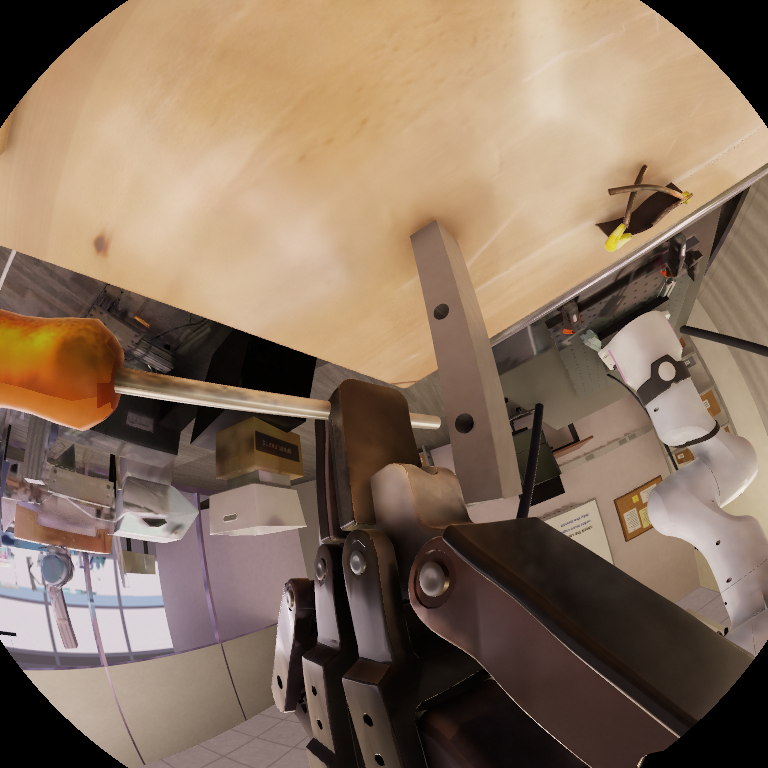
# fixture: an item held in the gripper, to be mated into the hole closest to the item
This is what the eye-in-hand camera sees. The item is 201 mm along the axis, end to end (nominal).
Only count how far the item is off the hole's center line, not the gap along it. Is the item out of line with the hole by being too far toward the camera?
Yes
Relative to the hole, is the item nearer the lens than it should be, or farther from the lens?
Nearer
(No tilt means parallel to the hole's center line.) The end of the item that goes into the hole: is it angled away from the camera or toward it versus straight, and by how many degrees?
Toward the camera, 12°
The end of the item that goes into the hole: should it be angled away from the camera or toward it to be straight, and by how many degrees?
Away from the camera, 12°
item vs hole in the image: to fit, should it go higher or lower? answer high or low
high
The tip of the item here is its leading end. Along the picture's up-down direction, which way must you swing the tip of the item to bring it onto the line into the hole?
Downward
